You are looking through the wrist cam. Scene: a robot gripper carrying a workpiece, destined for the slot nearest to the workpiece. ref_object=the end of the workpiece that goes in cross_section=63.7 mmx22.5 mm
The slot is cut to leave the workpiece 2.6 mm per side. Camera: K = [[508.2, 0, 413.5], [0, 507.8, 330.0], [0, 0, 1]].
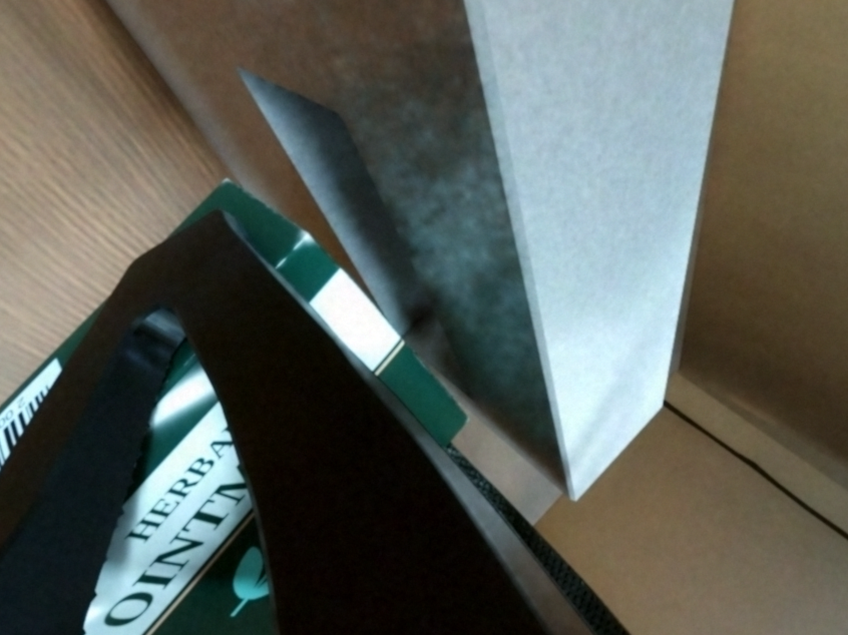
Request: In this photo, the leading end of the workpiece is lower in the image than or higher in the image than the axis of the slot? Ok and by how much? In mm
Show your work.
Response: Leading end at (376, 320), slot at (381, 270)
Gap along the axis ≈ 6.1 mm
Pushed straight in, it lands at (401, 297)
Its miss has a component of 33.1 px down in the image
Scale that way ≈ 5.73 px/mm
Offset = 33.1 / 5.73 = 5.8 mm
Answer: 5.8 mm lower
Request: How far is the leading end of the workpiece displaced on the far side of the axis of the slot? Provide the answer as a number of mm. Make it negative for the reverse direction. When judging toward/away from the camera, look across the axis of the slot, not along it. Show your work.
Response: Leading end at (376, 320), slot at (381, 270)
Gap along the axis ≈ 6.1 mm
Pushed straight in, it lands at (401, 297)
Its miss has a component of 3.1 px farther from the camera
Scale that way ≈ 1.25 px/mm
Offset = 3.1 / 1.25 = 2.5 mm
Answer: 2.5
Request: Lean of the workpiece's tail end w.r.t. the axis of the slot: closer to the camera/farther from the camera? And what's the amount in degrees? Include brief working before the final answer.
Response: If it were straight, the workpiece would be seen about 81° from end-on
It's seen about 85° from end-on
Its tail end leans 85 - 81 = 4° farther from the camera, so its leading end points closer to the camera
Answer: 4° farther
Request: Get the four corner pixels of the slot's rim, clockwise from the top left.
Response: (233, 63), (342, 114), (478, 405), (398, 337)
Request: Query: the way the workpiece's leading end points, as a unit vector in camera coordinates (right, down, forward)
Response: [0.65, -0.75, 0.13]
